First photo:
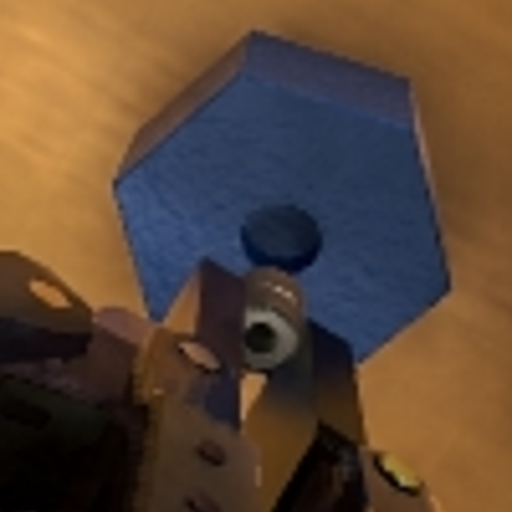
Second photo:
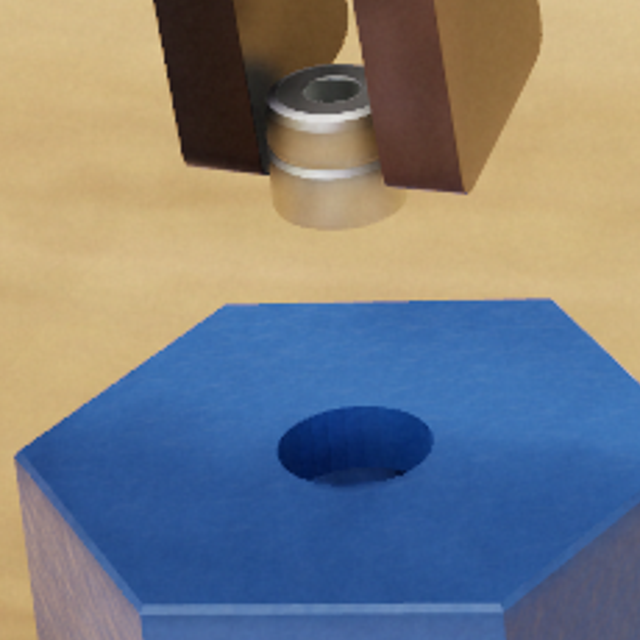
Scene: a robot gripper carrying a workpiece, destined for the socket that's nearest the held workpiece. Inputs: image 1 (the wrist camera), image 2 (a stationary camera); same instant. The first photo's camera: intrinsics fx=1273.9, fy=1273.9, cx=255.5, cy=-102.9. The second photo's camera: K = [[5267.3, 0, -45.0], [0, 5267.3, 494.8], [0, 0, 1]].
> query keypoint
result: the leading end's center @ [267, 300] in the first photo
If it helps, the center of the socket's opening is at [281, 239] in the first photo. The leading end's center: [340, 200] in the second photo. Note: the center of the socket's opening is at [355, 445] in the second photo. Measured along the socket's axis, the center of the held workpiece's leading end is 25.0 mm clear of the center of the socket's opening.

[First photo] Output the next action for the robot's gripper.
Move the workpiece 3.3 mm away from the viewer. Then guide it straight in.
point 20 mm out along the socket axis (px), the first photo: [271, 303]
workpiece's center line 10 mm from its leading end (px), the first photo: [260, 339]
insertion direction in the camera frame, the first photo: [0.09, -0.22, 0.97]
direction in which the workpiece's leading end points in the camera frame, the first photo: [0.10, -0.22, 0.97]
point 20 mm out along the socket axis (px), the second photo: [335, 237]
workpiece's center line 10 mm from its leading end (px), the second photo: [332, 90]
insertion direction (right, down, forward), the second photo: [0.12, 0.86, 0.50]
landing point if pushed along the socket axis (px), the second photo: [364, 464]
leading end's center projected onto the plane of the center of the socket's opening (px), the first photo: [279, 220]
